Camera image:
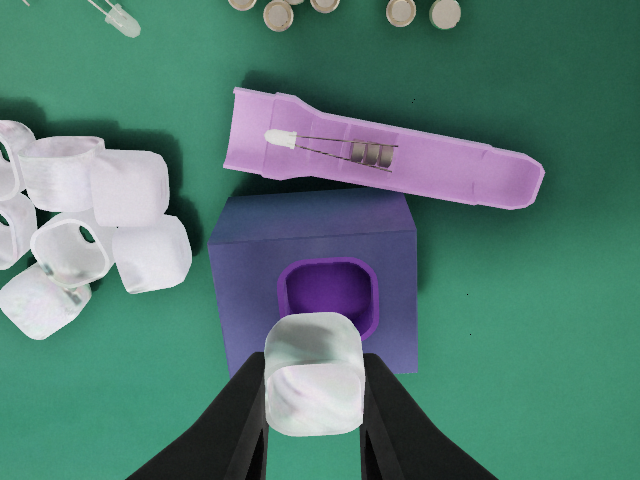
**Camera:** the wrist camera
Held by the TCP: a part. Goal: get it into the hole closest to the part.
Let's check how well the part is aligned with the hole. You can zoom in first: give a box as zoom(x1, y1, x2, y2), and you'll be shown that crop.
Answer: zoom(160, 130, 460, 430)
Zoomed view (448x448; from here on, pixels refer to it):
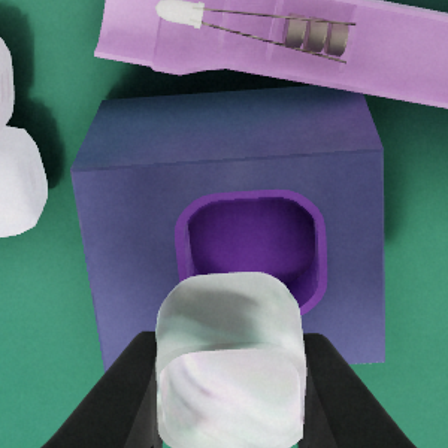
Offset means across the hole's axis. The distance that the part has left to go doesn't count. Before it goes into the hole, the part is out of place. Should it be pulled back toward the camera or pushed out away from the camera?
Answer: Pushed out
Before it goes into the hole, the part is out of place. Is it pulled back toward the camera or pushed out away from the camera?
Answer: Pulled back
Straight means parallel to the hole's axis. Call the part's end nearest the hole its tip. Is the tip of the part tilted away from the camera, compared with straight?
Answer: No
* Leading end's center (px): (231,315)
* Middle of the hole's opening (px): (251,258)
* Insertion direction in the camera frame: [0.01, -0.40, 0.92]
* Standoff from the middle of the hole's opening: 25.8 mm
